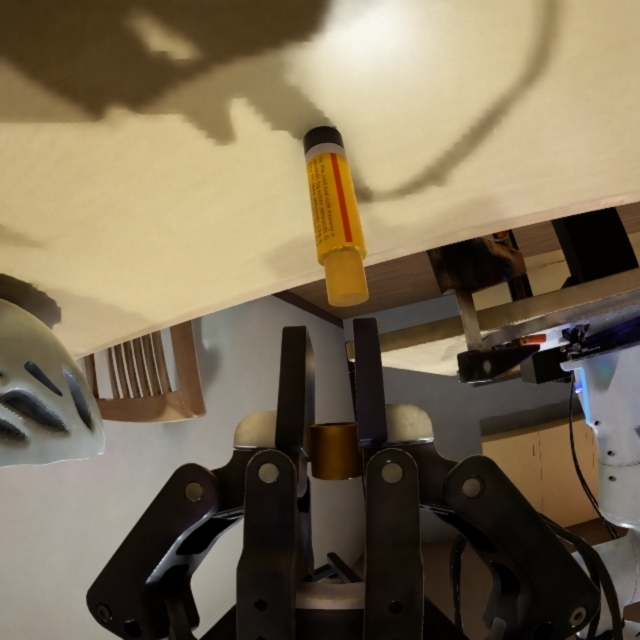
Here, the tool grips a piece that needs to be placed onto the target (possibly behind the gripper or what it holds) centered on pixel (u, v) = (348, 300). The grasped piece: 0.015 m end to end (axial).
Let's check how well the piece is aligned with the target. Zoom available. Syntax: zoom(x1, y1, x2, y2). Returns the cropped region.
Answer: zoom(160, 190, 470, 500)
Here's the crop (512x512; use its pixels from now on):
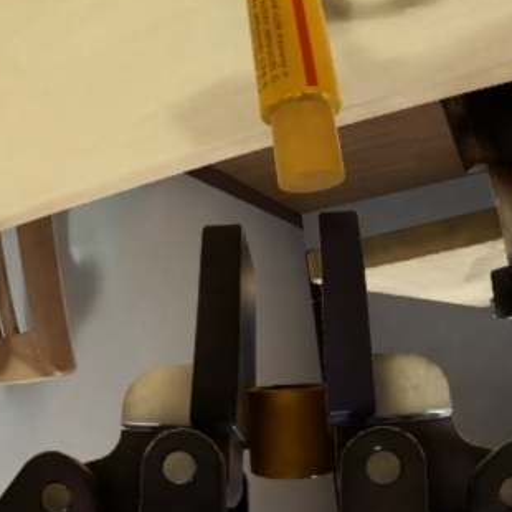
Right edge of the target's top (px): x=345, y=177
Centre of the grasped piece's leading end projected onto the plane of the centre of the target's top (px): x=267, y=201
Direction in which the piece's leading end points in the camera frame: [-0.04, -0.97, 0.26]
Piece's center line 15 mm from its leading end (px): x=293, y=468
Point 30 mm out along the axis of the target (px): x=336, y=357
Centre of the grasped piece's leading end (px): x=290, y=386
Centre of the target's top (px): x=311, y=182
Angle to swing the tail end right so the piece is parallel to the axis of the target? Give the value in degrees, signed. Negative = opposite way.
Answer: 4
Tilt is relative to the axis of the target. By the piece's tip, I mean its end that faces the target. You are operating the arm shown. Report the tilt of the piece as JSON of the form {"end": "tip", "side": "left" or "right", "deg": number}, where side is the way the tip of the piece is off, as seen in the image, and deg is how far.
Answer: {"end": "tip", "side": "right", "deg": 4}
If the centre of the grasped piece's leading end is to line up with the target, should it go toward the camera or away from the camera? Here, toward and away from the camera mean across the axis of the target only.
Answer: Toward
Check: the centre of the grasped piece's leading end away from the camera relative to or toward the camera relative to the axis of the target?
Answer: Away
